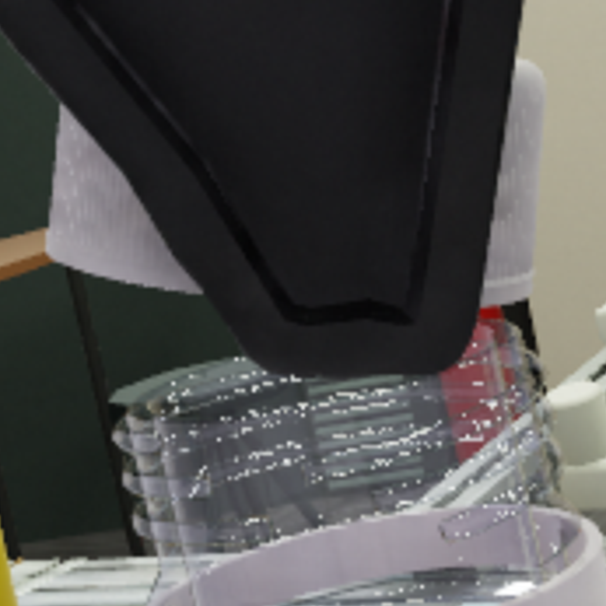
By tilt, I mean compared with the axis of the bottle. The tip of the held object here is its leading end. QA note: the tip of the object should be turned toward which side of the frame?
Right
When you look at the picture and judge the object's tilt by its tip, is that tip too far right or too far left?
The tip is too far left.
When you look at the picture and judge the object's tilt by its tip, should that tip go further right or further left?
The tip should go further right.
